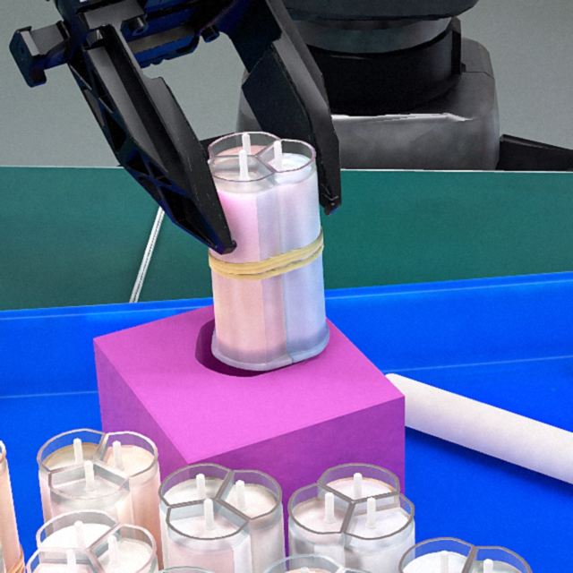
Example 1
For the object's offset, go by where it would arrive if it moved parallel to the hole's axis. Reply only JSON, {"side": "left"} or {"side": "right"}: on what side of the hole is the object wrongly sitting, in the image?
{"side": "right"}

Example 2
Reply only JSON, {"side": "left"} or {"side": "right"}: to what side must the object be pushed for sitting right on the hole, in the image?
{"side": "left"}

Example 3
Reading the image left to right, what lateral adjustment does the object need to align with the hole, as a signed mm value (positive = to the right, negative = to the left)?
-5 mm

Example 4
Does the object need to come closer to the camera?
Yes.
